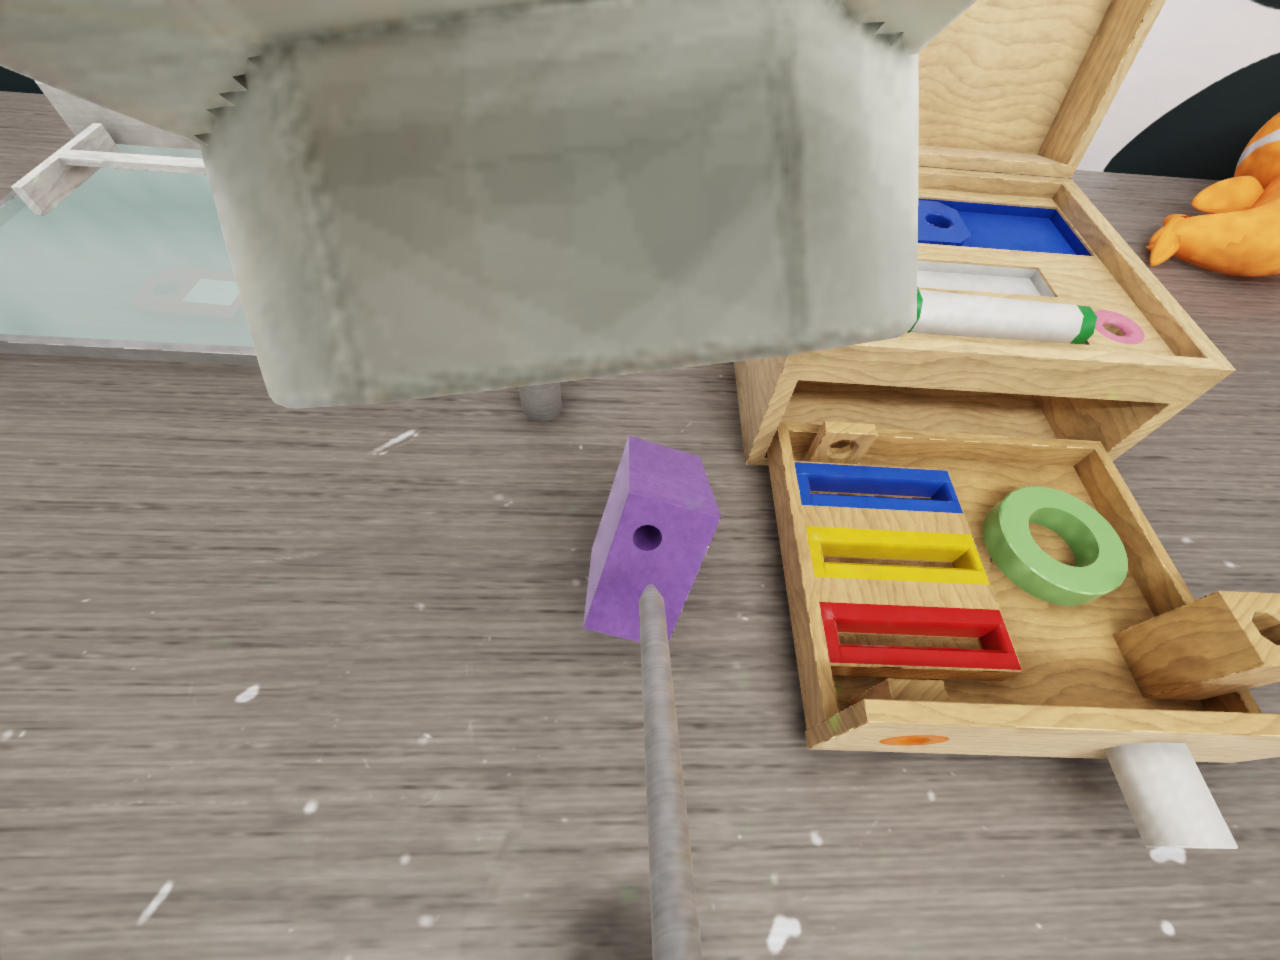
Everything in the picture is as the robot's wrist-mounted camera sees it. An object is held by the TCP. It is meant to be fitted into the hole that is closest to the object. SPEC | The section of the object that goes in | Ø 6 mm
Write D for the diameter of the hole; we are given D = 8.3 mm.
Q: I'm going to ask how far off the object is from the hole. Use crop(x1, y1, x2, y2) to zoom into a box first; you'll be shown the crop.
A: crop(580, 510, 740, 670)
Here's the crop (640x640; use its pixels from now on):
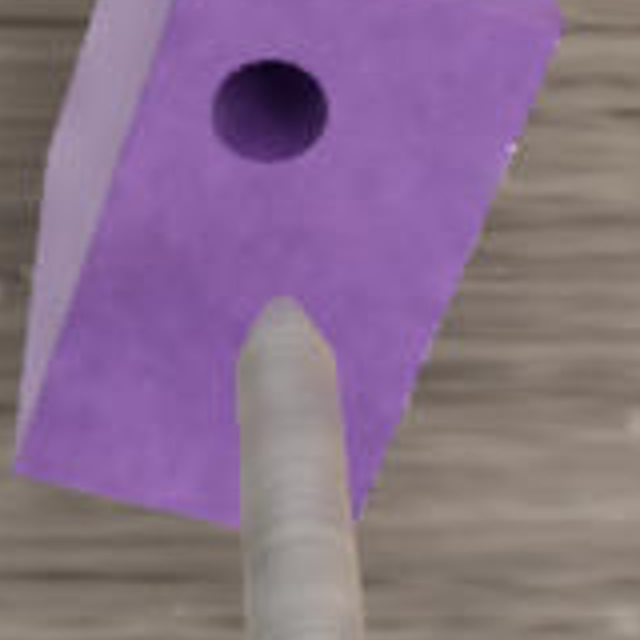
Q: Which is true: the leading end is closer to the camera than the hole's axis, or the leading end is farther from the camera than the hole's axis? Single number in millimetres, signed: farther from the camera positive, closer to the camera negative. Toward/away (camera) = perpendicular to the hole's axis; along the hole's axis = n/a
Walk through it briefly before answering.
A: Leading end at x=281, y=307, hole at x=269, y=111
Gap along the axis ≈ 18.8 mm
Pushed straight in, it lands at x=270, y=153
Its miss has a component of 41.9 px farther from the camera
Scale that way ≈ 12.37 px/mm
Offset = 41.9 / 12.37 = 3.4 mm
Answer: 3.4
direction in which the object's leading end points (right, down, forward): [-0.03, -0.40, 0.92]
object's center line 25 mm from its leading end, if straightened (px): x=301, y=586
